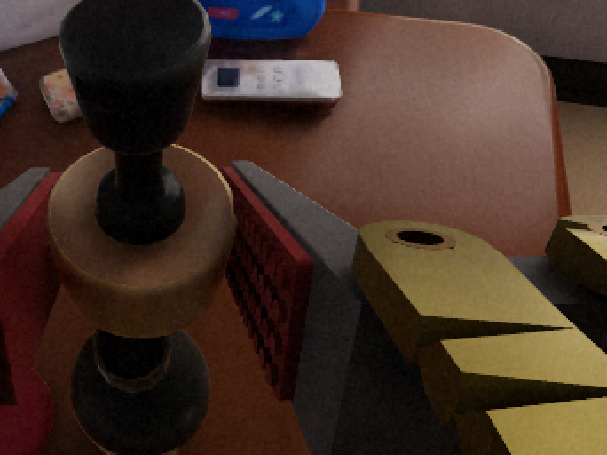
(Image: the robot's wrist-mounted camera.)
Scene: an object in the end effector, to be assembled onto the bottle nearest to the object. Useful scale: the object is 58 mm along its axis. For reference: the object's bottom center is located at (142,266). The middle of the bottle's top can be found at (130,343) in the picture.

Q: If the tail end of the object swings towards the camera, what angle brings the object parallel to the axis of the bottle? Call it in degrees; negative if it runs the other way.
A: 2.4
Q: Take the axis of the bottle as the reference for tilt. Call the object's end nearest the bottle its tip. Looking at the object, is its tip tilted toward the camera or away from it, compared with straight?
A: toward
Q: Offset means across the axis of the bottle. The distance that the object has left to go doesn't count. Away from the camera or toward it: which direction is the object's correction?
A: Away from the camera.
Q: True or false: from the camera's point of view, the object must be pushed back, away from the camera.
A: True
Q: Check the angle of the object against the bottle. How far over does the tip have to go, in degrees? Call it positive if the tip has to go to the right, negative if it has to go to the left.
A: +2.2°
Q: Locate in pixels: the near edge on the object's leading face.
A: (155,340)
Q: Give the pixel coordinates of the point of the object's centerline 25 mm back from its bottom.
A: (139,197)
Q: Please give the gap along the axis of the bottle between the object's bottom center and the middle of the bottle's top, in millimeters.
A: 79.6
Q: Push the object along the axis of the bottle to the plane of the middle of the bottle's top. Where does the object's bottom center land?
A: (151,362)
